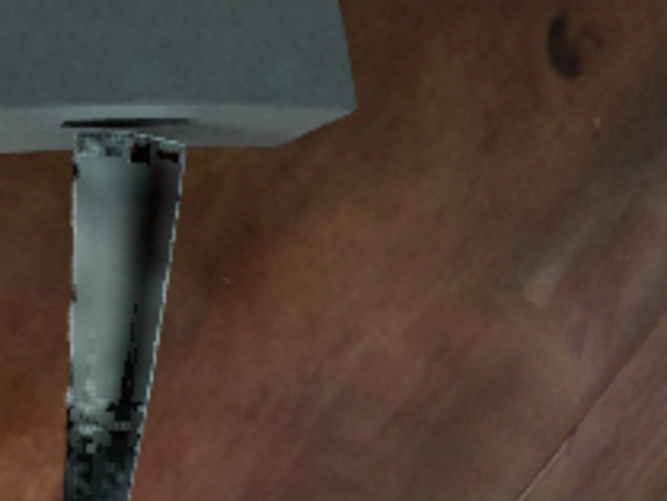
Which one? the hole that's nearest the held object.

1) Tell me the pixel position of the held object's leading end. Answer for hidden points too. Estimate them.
[129, 131]

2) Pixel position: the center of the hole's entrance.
[128, 123]

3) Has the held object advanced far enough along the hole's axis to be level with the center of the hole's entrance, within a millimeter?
yes

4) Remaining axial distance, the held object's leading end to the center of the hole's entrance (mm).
1 mm

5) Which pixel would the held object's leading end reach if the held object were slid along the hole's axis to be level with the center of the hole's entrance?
[129, 125]

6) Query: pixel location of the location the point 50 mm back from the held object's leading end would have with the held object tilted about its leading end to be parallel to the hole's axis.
[161, 436]

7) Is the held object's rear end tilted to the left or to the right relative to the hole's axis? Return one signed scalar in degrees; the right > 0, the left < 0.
-11

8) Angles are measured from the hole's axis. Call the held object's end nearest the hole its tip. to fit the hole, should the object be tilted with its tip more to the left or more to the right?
left

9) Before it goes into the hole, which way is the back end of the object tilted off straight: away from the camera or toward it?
The back end is tilted 8° away from the camera.

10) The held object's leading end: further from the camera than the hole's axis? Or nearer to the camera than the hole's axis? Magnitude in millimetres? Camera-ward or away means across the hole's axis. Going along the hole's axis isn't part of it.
Can't tell exactly from this view: probably between 2 mm nearer and 9 mm further. A closer look or another angle would help.

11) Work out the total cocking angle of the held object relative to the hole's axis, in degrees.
14°
